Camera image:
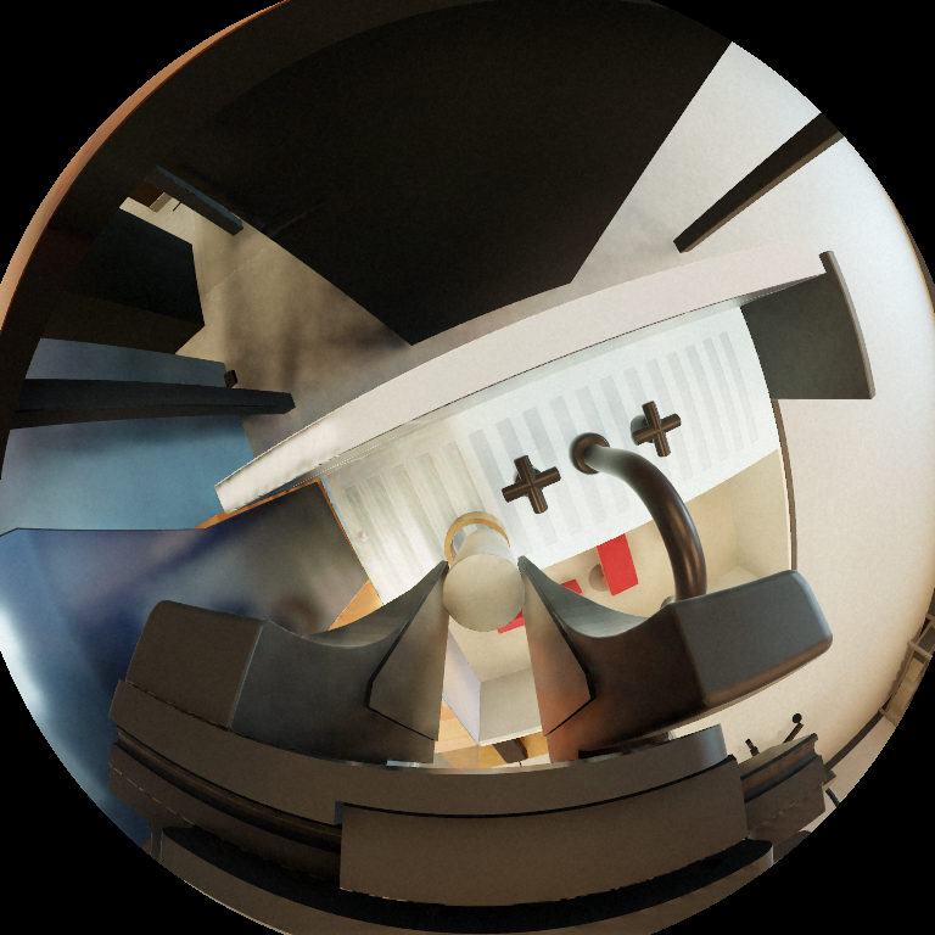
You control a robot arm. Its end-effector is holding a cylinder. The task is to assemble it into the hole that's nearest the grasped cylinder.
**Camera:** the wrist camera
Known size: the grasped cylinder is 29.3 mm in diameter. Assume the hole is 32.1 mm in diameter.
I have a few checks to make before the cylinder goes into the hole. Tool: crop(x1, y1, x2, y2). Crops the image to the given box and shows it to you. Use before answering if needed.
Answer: crop(390, 470, 590, 670)
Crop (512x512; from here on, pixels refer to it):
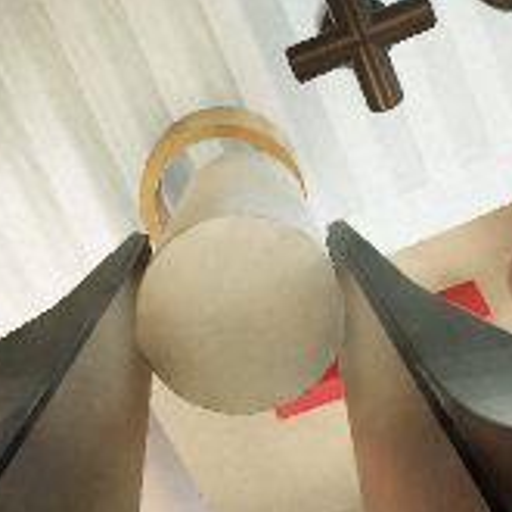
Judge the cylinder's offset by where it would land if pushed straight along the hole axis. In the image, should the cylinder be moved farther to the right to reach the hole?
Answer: No
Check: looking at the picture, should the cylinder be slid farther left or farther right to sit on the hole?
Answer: Farther left
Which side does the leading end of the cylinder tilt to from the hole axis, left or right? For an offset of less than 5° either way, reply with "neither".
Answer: neither
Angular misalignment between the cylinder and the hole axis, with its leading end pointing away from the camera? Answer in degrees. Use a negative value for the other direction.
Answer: 13
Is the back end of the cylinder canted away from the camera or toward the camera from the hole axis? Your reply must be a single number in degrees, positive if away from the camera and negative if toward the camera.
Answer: -13
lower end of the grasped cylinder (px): (243, 212)
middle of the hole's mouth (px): (222, 203)
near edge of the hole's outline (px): (224, 138)
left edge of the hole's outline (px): (154, 201)
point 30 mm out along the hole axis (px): (219, 256)
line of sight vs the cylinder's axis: 10°
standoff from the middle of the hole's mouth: 4.4 mm
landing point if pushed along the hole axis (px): (243, 205)
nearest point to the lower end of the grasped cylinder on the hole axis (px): (222, 210)
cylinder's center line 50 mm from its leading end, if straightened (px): (243, 314)
